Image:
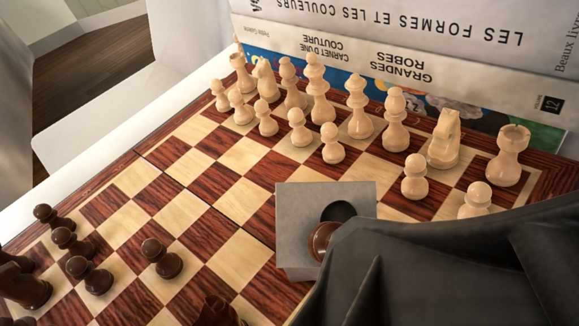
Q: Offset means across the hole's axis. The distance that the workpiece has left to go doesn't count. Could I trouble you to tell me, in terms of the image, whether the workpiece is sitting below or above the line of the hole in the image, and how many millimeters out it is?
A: Below, 8 mm
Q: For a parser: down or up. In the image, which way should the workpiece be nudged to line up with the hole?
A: up
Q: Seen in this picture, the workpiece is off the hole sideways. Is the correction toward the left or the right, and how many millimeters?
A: Toward the right, 7 mm
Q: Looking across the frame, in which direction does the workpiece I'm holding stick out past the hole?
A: To the left.
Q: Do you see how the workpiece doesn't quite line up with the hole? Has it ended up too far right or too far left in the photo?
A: It's ended up too far left.
